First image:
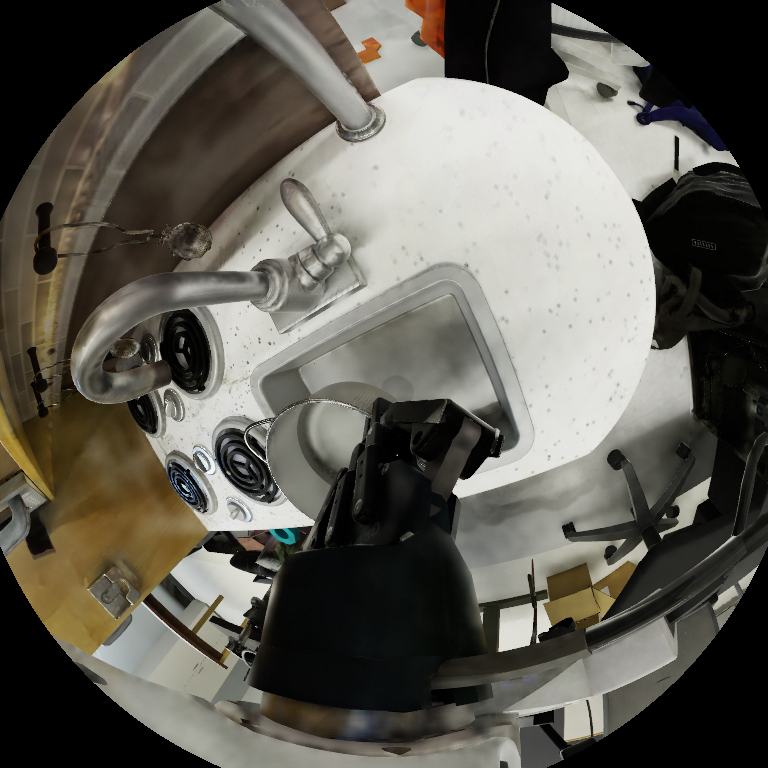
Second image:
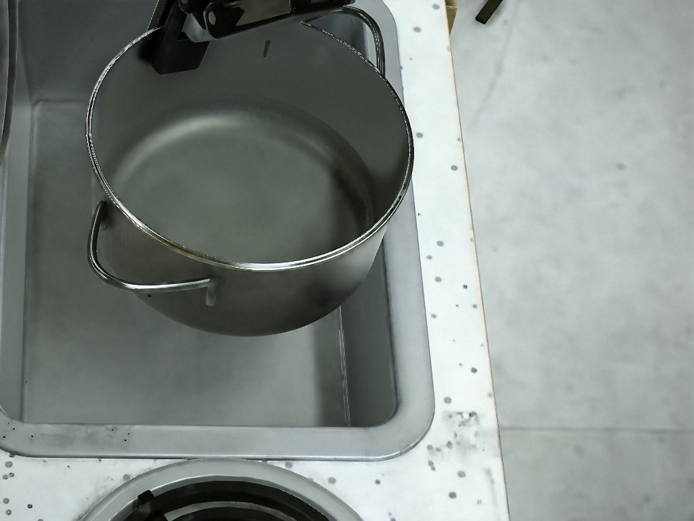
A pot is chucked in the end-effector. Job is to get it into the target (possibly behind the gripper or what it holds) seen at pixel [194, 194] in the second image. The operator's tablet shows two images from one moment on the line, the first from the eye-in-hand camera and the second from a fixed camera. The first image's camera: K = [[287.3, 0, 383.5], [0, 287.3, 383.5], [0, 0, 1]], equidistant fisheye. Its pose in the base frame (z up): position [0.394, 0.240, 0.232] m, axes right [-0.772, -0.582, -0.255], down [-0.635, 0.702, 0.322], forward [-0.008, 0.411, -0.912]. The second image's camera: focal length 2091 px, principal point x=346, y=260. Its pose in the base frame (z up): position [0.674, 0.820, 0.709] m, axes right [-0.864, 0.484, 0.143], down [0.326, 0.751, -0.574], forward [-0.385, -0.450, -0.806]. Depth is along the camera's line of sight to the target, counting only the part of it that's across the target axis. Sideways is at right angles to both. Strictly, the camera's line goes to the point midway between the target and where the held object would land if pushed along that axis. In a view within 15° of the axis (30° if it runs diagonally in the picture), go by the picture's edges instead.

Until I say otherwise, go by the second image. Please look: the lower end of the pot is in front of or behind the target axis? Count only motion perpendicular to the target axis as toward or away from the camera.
In front
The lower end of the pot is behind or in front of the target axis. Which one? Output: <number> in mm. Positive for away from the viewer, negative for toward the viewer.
-20.3
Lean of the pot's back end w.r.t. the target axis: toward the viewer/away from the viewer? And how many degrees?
0 degrees
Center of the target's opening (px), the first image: x=376, y=412
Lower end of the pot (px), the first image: x=360, y=438
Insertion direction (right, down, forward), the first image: [0.25, -0.32, 0.91]
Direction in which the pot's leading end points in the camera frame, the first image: [0.25, -0.33, 0.91]
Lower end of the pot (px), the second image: x=235, y=227
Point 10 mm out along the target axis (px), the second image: x=196, y=180
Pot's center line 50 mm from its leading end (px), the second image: x=248, y=152
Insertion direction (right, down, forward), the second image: [-0.14, 0.57, 0.81]
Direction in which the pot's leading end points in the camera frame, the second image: [-0.15, 0.58, 0.80]
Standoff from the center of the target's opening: 8.9 mm
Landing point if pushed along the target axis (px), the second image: x=232, y=239
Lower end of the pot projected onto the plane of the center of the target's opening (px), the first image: x=363, y=433
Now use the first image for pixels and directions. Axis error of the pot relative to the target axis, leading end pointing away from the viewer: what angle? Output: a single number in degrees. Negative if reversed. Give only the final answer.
0
